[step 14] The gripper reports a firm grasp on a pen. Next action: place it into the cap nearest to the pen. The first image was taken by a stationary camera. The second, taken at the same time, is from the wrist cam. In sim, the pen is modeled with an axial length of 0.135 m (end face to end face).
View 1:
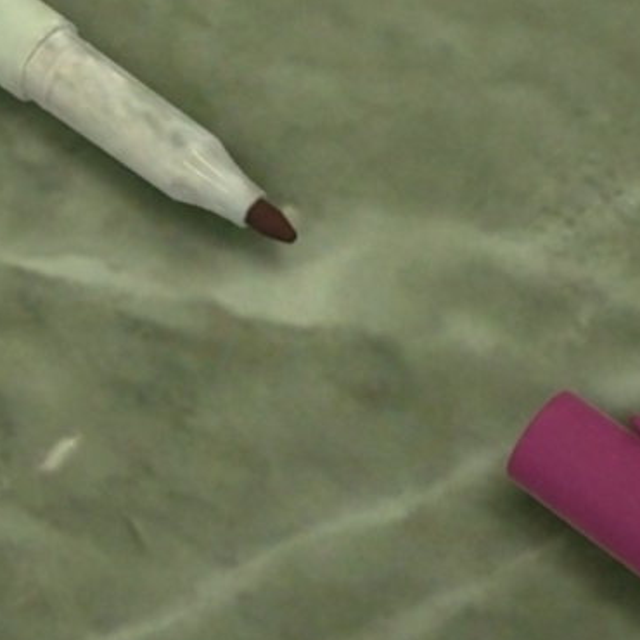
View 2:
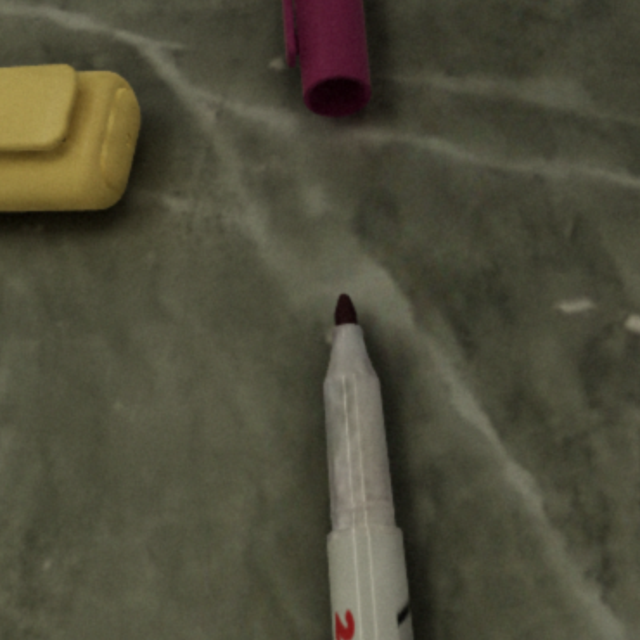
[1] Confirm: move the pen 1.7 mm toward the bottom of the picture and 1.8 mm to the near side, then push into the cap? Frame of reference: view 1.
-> Yes. It's already straight, so go ahead.
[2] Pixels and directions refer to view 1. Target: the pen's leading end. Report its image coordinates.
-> (295, 240)
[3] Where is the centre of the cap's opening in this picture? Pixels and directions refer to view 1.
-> (538, 433)
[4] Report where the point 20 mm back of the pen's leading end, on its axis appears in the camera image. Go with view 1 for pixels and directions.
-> (152, 137)
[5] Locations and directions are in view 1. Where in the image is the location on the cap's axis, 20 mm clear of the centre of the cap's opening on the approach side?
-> (383, 322)
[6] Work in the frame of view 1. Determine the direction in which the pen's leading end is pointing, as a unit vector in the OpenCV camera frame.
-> [0.76, 0.54, -0.37]
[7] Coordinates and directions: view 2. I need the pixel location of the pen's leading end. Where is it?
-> (343, 294)
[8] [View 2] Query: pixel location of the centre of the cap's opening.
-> (337, 97)
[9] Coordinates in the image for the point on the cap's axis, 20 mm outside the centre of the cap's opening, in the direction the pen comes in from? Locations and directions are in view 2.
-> (347, 206)
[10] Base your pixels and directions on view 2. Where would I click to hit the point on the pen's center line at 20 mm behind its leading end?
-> (354, 424)
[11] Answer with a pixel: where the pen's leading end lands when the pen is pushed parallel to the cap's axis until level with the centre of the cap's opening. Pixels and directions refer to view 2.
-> (326, 104)
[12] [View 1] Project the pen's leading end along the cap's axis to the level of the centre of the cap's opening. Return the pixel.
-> (551, 422)
